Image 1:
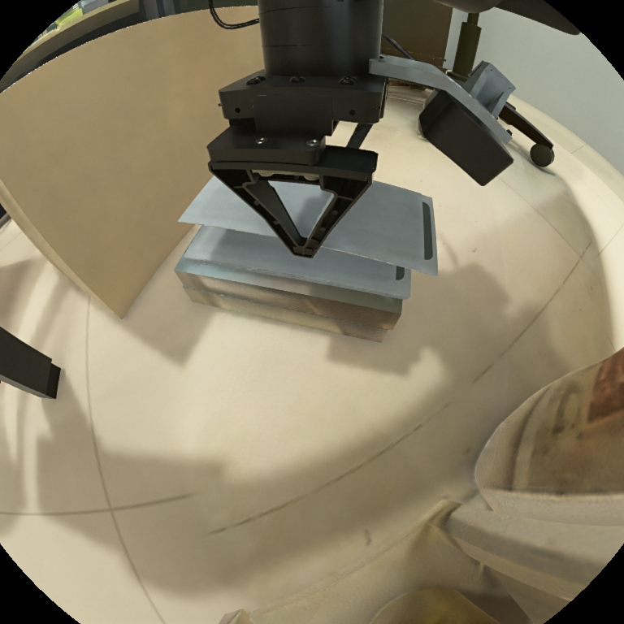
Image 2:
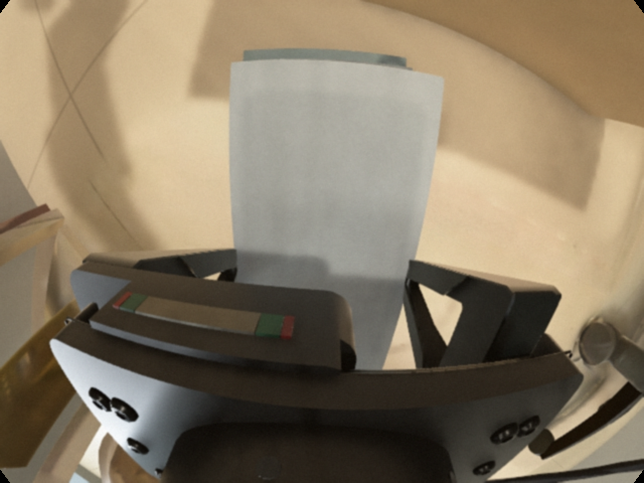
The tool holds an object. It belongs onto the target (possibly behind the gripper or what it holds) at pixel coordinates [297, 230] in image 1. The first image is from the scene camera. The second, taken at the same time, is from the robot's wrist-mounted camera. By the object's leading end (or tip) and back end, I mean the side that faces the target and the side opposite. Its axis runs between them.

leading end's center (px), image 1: (314, 201)
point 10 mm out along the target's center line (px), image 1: (296, 221)
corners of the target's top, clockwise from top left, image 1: (224, 193), (405, 216), (404, 293), (182, 256)
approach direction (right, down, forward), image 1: [0.01, 0.49, 0.87]
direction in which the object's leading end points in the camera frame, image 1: [-0.05, 0.46, 0.89]
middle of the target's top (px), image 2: (326, 217)
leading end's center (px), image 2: (322, 266)
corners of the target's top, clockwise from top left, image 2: (253, 59), (413, 67), (379, 338), (260, 332)
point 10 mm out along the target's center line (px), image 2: (325, 222)
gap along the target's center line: 0.0325 m
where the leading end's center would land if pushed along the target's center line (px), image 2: (324, 240)
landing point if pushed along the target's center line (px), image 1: (314, 233)

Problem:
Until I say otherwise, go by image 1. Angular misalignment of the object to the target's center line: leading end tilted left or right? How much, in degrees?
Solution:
left, 3 degrees

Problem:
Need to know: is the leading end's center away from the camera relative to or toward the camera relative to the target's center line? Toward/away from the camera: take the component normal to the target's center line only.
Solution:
toward

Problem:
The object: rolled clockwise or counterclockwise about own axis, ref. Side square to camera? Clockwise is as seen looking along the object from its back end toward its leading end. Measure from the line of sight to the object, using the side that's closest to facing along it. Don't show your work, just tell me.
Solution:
clockwise

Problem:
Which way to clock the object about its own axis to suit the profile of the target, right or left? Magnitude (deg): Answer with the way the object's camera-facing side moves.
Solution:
right, 1 degree

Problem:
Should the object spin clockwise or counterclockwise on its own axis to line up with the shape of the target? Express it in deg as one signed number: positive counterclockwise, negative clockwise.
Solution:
1

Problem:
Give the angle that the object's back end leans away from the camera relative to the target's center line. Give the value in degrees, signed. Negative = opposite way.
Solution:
-2

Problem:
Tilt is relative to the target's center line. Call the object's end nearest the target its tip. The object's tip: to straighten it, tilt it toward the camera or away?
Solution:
Toward, by 2°.
